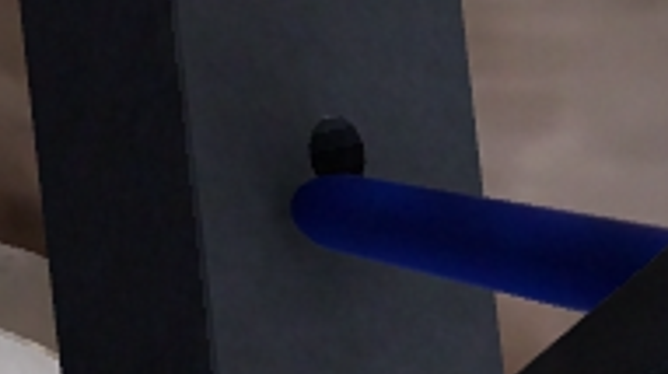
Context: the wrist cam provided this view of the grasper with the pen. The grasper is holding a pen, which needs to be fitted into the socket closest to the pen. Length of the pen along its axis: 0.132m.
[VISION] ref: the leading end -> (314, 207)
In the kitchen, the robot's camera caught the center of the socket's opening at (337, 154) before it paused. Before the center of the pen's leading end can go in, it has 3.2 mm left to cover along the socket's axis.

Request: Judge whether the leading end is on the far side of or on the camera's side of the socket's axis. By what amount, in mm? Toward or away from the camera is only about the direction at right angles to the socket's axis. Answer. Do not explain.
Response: 8 mm to the camera's side
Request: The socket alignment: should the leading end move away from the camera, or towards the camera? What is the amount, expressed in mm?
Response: 8 mm away
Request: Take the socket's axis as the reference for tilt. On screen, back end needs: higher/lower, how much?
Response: Higher, 11.0°
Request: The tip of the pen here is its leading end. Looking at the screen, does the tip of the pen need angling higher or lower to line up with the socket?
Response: Lower
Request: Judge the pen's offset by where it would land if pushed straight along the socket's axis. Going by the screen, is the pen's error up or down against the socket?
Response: The error is down on the screen.
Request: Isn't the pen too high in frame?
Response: No
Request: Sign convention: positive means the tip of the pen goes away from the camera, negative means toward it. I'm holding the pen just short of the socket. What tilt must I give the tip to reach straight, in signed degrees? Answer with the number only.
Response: -12.9
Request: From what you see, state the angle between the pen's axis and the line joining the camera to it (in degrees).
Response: 34.3
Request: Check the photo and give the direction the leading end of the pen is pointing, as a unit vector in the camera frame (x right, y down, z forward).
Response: [-0.54, -0.14, 0.83]
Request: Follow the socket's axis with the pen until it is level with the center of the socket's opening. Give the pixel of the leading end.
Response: (293, 210)
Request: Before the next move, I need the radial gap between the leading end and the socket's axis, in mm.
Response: 10
